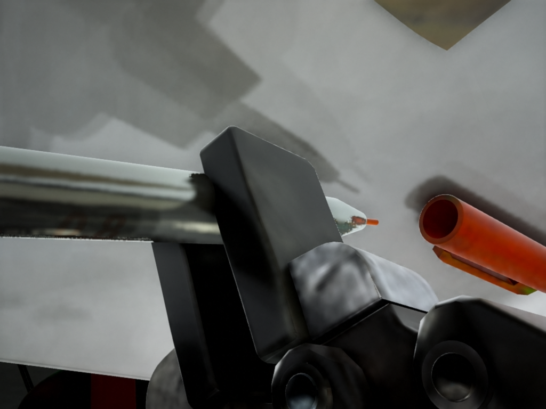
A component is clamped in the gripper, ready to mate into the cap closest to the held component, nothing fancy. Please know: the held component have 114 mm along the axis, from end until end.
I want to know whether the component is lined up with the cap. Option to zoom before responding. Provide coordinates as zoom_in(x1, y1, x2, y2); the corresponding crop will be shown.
zoom_in(280, 130, 520, 370)
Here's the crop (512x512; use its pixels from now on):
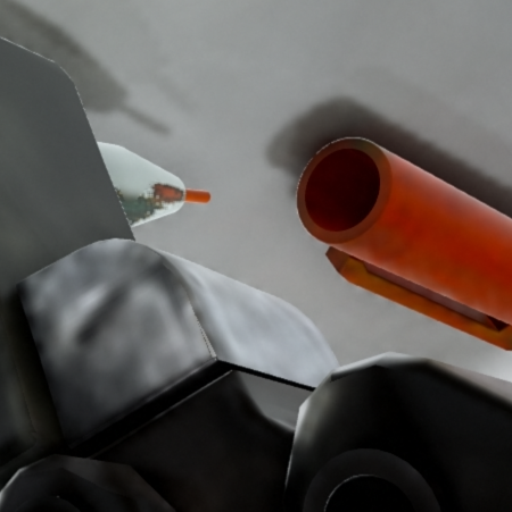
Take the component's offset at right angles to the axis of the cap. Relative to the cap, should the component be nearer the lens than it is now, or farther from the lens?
Nearer
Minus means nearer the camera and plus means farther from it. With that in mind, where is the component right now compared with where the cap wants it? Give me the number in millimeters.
+4.3 mm
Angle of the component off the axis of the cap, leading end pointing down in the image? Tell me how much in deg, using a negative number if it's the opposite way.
-8
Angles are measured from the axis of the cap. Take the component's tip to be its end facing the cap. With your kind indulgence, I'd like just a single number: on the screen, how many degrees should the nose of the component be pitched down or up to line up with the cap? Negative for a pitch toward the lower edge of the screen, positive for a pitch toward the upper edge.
-8°
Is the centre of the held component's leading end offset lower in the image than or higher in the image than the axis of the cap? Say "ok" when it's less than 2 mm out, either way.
Lower
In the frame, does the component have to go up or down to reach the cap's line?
It has to go up in the frame.
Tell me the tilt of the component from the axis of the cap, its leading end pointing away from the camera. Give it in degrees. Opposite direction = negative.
16
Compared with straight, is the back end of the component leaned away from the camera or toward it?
Toward the camera
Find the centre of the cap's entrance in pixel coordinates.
(341, 189)
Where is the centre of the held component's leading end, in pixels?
(204, 196)
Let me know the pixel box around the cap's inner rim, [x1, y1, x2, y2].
[304, 148, 380, 231]
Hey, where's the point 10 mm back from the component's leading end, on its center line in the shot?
(158, 193)
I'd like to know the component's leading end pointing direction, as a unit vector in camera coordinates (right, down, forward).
[0.59, 0.06, 0.80]
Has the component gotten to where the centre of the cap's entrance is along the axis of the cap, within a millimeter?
No
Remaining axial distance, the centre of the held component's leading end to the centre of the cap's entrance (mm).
14.9 mm
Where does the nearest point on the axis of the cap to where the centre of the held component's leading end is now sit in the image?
(261, 150)
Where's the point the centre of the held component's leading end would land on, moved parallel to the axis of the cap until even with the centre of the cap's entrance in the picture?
(286, 232)
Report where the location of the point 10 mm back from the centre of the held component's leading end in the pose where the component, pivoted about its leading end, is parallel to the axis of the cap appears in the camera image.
(144, 170)
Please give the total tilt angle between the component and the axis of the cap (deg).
18°
